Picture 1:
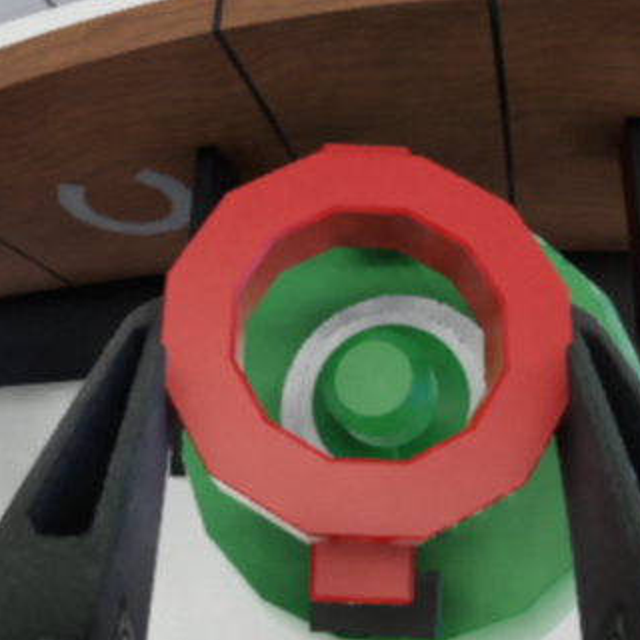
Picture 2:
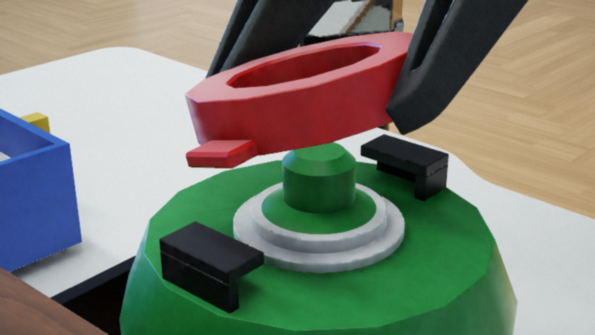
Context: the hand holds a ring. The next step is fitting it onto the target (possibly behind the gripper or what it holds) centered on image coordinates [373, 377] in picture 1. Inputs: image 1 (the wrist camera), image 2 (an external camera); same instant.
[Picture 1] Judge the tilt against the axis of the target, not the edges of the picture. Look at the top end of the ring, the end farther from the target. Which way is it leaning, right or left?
Right

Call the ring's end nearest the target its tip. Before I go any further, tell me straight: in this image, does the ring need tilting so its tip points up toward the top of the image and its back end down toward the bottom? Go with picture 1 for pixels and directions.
Yes

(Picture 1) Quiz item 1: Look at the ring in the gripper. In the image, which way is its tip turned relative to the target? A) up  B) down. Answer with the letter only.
B

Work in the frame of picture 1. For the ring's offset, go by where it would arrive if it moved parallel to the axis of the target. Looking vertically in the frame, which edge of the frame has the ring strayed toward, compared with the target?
The top edge

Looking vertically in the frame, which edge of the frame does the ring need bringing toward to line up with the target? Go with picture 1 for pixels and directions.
The bottom edge
